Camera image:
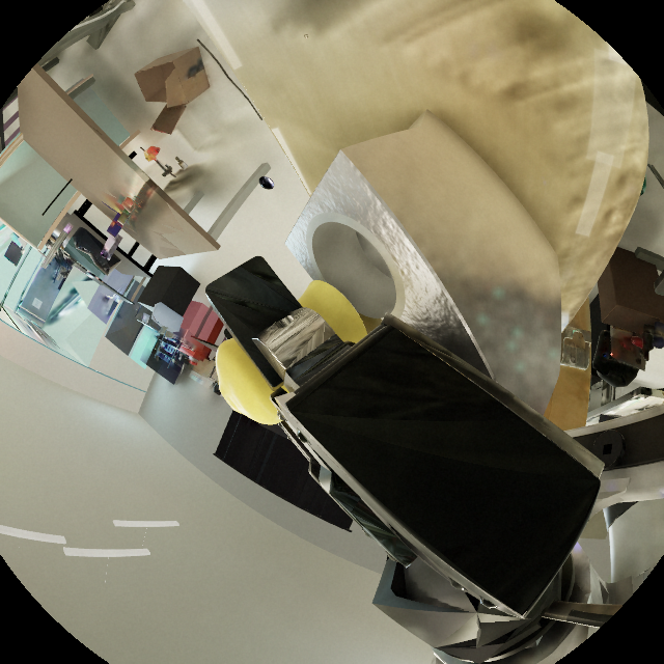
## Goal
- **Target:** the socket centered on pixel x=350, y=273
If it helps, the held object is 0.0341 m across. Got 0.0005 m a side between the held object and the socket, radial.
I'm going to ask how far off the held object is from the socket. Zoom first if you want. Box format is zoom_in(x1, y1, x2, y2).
zoom_in(210, 200, 500, 490)
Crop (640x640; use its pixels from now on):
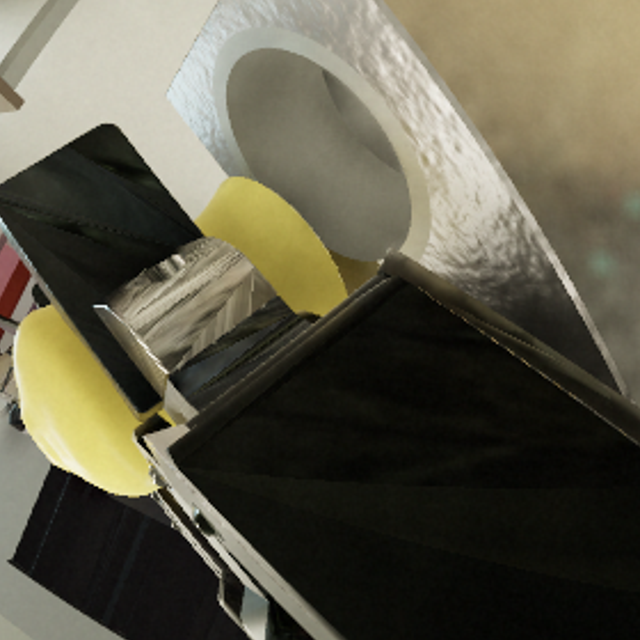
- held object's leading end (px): (281, 263)
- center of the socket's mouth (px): (310, 160)
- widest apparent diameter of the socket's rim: 249 px
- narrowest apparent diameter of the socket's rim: 132 px
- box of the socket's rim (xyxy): [226, 47, 411, 261]
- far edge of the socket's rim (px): (271, 199)
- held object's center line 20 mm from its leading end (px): (188, 331)
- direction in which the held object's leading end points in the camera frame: [0.75, -0.55, 0.37]
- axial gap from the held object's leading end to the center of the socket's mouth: 4.4 mm
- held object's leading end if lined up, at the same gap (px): (288, 177)
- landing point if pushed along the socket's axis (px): (299, 248)

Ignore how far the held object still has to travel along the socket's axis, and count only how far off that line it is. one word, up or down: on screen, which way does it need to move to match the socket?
up

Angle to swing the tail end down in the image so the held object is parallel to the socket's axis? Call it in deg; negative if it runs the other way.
4.2

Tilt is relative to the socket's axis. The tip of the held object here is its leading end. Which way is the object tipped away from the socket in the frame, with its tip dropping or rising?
dropping

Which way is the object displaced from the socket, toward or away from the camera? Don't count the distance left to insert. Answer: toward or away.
away

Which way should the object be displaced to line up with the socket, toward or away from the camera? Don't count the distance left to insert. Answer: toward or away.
toward
